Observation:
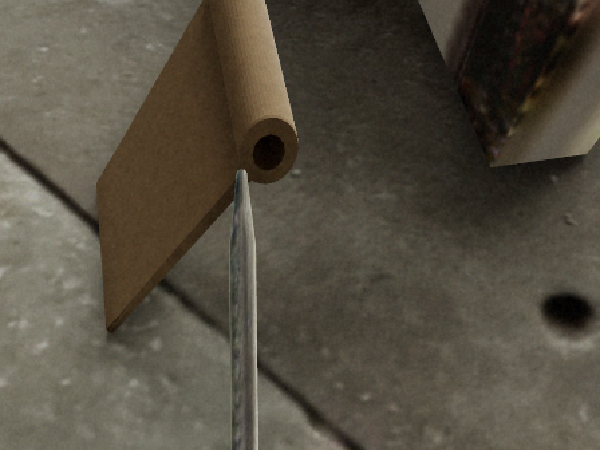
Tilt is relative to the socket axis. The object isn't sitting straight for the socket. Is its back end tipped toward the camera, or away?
Away
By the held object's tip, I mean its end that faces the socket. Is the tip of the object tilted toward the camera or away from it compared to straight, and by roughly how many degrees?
Toward the camera, 13.0°
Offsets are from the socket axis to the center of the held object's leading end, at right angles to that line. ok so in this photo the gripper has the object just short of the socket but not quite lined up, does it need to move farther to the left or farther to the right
farther to the right
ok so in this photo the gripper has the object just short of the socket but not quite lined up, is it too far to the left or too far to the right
too far to the left
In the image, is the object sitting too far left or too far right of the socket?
Left
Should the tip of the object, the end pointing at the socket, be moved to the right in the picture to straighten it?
No
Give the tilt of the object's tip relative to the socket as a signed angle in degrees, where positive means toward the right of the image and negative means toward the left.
+10.6°
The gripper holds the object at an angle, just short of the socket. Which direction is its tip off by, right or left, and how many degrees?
Right, 10.6 degrees
